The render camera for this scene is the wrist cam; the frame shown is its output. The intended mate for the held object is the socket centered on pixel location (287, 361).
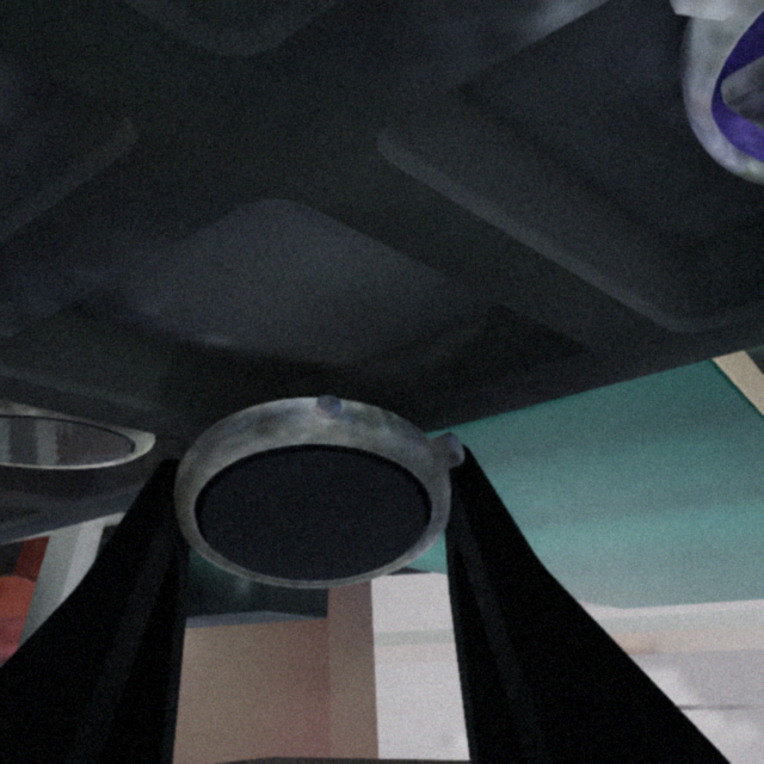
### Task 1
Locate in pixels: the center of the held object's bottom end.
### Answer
[314, 480]
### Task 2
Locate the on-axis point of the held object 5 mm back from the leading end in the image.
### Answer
[314, 505]
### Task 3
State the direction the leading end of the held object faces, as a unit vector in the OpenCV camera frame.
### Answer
[-0.05, -0.72, 0.69]
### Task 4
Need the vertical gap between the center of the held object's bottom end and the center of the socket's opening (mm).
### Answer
10.2
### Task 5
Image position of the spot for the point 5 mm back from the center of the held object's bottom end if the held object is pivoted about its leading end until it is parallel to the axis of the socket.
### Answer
[314, 510]
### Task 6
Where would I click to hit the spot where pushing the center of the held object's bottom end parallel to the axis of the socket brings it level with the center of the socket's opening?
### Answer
[314, 422]
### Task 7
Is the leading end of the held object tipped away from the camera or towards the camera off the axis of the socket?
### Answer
away
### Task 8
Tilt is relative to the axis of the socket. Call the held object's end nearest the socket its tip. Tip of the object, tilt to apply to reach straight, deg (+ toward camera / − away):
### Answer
24°
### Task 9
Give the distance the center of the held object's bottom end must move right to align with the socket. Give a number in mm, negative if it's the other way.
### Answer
-4.4
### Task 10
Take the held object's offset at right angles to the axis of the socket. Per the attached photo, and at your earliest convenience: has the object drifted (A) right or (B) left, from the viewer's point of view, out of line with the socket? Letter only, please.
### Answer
A
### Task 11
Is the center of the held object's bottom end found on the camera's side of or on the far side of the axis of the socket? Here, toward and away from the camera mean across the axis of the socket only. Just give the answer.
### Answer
far side
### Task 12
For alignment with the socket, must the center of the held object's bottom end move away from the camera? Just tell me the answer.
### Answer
no
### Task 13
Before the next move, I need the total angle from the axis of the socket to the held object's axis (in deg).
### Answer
24
